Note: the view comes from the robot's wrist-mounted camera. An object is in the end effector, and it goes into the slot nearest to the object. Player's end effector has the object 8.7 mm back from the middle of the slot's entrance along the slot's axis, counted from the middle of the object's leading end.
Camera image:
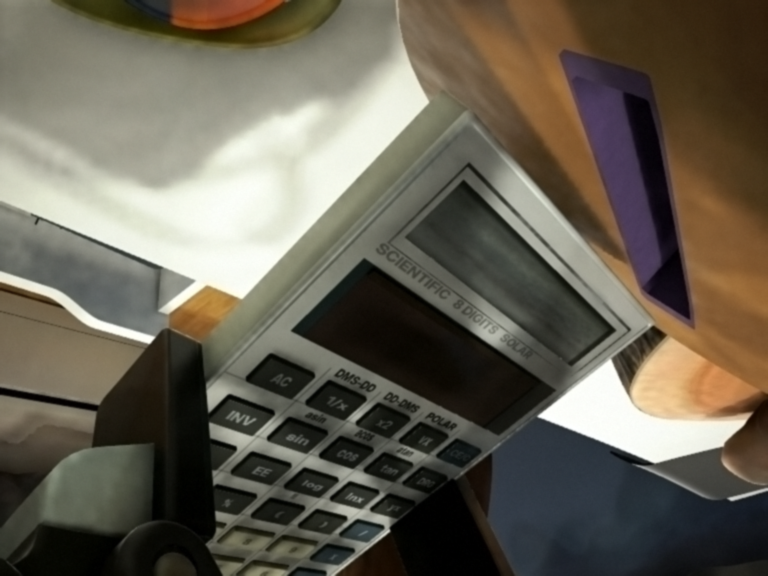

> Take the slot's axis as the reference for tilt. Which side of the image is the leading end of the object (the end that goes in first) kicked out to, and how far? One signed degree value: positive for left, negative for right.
-7°
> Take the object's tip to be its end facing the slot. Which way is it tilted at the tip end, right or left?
right
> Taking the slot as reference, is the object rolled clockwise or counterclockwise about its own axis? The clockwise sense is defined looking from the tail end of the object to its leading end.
counterclockwise
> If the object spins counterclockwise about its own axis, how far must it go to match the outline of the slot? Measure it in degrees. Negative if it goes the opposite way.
-10
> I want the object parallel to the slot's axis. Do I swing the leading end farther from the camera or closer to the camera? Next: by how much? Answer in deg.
farther, 13°
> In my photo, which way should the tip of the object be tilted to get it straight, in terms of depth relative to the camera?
Away from the camera
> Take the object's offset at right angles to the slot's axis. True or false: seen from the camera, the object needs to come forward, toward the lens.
False
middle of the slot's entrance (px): [645, 226]
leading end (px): [569, 224]
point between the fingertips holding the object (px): [302, 411]
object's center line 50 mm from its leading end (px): [373, 398]
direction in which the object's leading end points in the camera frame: [0.70, -0.67, -0.27]
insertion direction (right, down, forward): [0.67, -0.74, -0.03]
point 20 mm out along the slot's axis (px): [568, 310]
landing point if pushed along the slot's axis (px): [603, 187]
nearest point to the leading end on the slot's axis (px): [612, 263]
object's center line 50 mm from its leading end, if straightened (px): [380, 433]
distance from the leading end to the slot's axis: 10 mm
